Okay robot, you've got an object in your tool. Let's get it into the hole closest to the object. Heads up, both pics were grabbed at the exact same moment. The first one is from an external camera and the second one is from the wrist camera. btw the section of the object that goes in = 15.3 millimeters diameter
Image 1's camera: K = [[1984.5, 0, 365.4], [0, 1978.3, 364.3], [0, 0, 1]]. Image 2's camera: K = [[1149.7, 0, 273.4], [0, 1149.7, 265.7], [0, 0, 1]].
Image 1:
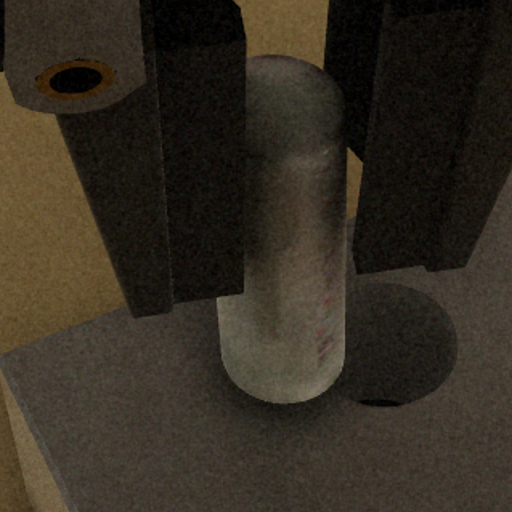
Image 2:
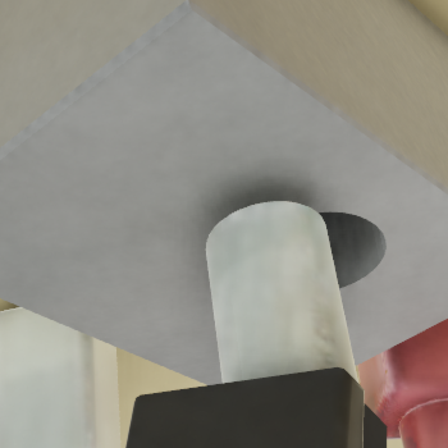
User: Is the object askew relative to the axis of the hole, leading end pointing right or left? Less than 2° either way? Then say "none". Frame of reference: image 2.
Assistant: none

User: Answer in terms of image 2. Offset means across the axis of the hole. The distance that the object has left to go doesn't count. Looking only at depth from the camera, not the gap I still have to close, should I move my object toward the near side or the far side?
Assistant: Toward the far side.

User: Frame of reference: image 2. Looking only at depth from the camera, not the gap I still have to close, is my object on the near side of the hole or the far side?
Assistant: It's on the near side.
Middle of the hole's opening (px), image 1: (383, 343)
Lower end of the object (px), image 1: (283, 358)
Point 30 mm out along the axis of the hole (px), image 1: (394, 197)
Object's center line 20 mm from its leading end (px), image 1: (283, 260)
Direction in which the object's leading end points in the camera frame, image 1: [-0.03, 0.55, 0.83]
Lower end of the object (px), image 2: (264, 230)
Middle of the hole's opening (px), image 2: (317, 255)
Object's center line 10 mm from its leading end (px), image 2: (276, 297)
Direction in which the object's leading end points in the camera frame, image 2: [-0.15, -0.81, 0.56]
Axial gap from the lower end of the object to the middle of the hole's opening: 3 mm
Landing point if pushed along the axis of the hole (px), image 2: (261, 210)
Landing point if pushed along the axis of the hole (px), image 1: (283, 371)
